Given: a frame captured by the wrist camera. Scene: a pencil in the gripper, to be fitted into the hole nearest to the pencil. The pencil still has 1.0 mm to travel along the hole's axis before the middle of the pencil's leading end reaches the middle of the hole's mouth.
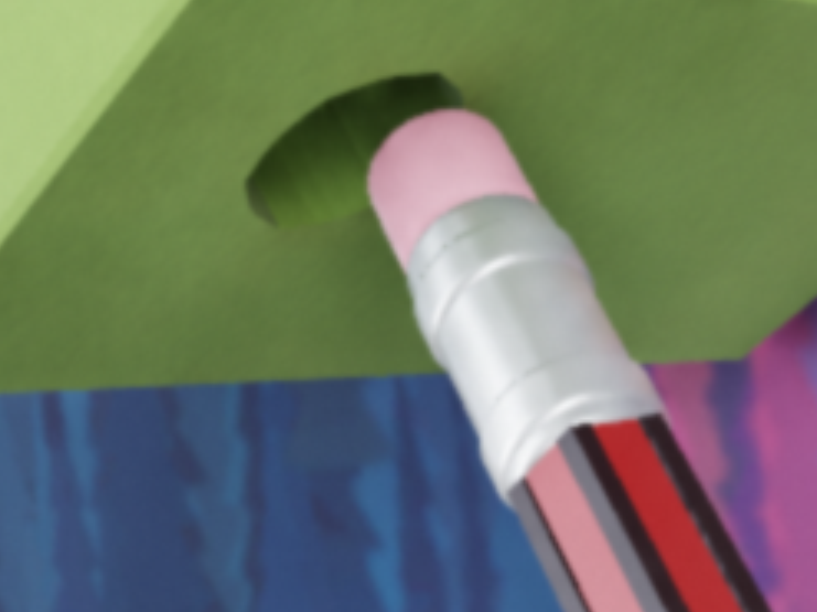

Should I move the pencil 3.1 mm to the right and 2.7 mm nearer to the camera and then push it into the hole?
No. That move goes the wrong way. Swing the pencil's tail end 19.6 deg further from the camera, pivoting on its leading end. Shift the pencil 3.1 mm to the left and 2.7 mm nearer to the camera. Then slide it straight in.

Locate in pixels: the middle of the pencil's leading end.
(431, 160)

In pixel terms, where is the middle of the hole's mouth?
(356, 153)

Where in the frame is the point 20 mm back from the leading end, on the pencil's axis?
(579, 445)

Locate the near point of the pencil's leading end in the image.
(407, 112)

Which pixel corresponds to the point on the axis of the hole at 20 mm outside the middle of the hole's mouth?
(542, 499)

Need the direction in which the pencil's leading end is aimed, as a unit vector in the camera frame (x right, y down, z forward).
[-0.31, -0.74, 0.59]

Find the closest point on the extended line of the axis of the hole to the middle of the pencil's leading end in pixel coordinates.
(365, 169)

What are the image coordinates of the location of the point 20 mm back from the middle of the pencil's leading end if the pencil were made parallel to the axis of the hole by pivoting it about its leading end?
(618, 500)

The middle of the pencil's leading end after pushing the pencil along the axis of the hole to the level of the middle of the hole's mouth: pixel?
(423, 144)

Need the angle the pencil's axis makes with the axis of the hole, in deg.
19.6 deg
